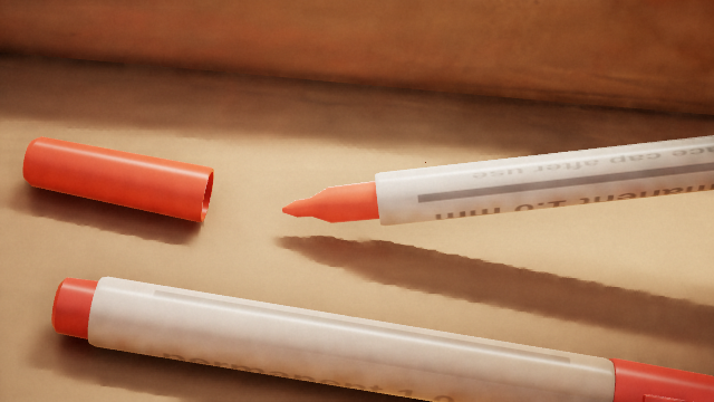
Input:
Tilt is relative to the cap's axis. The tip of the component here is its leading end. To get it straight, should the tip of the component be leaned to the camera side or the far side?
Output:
Lean it 2° to the camera side.
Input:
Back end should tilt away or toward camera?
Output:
away
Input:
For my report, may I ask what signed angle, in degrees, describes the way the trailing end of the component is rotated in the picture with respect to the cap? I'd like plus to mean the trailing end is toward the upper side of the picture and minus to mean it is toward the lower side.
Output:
+17°
